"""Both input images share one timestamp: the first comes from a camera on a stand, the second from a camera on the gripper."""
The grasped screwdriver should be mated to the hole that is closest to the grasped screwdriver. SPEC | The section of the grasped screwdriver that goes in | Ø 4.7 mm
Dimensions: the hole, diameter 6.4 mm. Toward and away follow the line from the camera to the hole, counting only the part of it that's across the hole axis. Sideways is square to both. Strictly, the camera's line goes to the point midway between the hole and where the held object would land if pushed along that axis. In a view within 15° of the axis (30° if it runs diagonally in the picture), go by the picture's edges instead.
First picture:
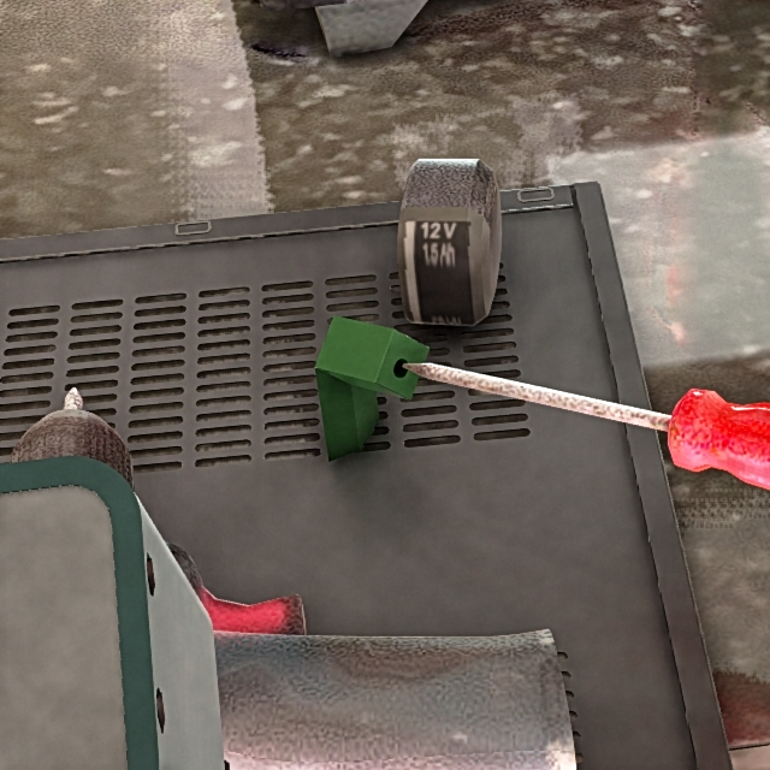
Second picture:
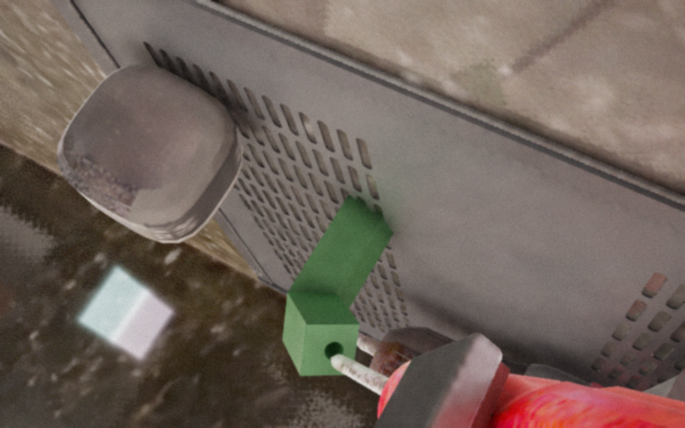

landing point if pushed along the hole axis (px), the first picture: [398, 364]
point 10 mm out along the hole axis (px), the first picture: [423, 374]
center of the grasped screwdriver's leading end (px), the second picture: [332, 358]

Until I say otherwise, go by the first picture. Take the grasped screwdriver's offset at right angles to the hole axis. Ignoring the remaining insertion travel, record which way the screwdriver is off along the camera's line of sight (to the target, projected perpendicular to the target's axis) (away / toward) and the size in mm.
Toward, 1.5 mm

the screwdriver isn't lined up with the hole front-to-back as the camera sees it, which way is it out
forward, toward the camera
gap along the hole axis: 2.0 mm
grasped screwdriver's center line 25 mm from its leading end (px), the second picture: [351, 369]
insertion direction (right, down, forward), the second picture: [-0.28, -0.26, 0.92]

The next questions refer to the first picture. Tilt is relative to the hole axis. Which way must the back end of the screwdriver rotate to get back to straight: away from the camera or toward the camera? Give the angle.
Toward the camera, 19°
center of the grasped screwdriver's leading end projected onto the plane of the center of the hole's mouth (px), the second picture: [330, 355]
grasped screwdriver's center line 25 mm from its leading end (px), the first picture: [475, 381]
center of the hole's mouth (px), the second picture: [333, 351]
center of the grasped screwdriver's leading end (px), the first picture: [403, 365]
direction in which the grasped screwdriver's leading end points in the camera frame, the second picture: [-0.24, 0.06, 0.97]
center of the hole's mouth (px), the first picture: [401, 368]
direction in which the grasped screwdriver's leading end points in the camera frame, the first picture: [-0.89, -0.20, 0.42]

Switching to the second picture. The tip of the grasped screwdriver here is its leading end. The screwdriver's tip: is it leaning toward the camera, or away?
away

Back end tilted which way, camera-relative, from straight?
Toward the camera.
